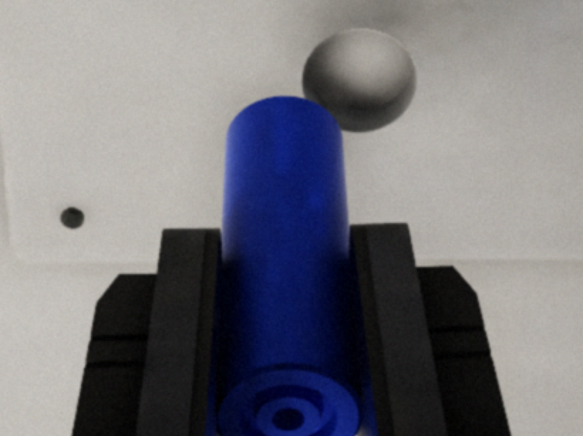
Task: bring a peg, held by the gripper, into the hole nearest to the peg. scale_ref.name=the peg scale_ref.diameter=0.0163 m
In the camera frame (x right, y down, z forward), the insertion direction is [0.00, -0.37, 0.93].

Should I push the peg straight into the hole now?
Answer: Not yet. Tilt the peg's tail end 9° toward the camera, pivoting on its leading end. Move the peg 11 mm right. Then slide it straight in.
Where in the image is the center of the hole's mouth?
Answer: (359, 81)
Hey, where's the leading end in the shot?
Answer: (284, 141)
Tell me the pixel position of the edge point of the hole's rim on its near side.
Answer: (357, 28)
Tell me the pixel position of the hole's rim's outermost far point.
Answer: (361, 132)
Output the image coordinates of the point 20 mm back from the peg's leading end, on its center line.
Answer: (285, 239)
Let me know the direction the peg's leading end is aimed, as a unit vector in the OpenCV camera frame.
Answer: [-0.02, -0.52, 0.86]
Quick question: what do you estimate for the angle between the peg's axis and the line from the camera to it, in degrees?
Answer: 38
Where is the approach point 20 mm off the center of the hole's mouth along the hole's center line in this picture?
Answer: (366, 145)
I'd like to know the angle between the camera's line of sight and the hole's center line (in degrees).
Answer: 26
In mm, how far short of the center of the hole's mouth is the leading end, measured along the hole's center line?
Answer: 18 mm
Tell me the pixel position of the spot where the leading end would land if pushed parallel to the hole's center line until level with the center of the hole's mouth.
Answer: (284, 84)
